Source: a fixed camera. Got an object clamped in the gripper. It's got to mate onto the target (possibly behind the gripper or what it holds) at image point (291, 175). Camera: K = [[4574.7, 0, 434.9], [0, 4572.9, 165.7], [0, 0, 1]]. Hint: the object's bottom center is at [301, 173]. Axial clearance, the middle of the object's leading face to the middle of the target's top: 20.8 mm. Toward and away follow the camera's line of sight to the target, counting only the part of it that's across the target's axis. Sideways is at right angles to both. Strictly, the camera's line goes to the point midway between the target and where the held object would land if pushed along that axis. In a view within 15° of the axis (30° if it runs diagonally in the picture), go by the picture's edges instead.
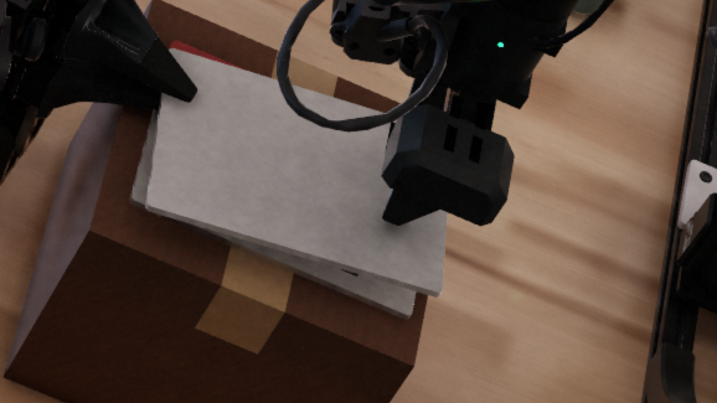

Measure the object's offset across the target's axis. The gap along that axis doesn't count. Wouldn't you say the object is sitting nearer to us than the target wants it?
Yes
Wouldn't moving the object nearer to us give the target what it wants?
No
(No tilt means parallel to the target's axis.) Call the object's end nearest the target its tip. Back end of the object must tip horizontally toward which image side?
Right
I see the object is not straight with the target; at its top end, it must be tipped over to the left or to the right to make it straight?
It must be tipped to the right.
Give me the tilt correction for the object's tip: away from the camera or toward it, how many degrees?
Away from the camera, 2°
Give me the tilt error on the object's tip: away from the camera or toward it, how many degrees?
Toward the camera, 2°
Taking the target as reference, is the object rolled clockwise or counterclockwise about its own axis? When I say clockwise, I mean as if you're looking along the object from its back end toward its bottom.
Counterclockwise
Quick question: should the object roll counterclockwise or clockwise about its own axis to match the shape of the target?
Clockwise
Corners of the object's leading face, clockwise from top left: [166, 51], [450, 138], [439, 298], [144, 210]
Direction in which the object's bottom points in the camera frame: [-0.34, 0.69, 0.63]
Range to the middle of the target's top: 241.8 cm
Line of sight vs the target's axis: 48 deg
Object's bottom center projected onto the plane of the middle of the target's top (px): [285, 198]
